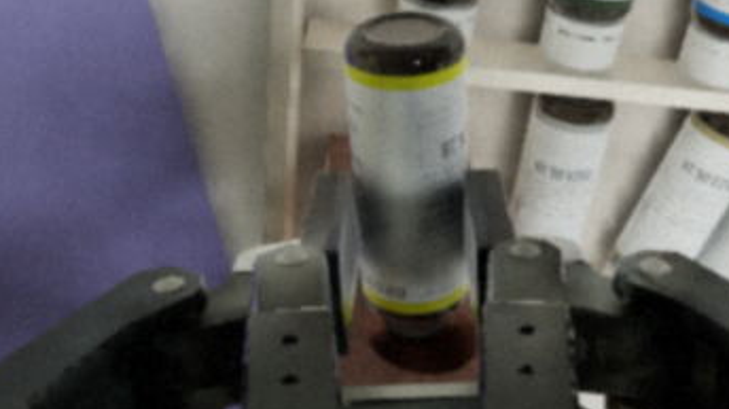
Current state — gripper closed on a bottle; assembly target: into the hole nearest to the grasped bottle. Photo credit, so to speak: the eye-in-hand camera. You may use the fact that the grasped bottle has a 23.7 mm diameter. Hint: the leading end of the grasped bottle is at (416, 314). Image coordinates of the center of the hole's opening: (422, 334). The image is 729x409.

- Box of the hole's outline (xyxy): [366, 298, 478, 374]
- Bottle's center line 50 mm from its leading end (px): (407, 118)
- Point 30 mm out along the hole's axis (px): (442, 229)
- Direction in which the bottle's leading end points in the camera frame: [0.03, 0.85, 0.53]
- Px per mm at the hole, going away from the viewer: 2.8
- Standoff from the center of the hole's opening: 6 mm
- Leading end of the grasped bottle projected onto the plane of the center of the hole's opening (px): (413, 334)
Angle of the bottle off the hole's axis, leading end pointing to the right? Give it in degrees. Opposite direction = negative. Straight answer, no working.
10
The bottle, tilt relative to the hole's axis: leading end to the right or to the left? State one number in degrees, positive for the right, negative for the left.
10
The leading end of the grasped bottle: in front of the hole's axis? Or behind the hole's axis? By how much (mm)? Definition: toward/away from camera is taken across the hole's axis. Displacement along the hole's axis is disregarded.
In front, 1 mm
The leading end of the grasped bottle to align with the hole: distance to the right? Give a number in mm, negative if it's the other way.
2
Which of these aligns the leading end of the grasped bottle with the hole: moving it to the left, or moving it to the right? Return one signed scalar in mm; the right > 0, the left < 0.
2
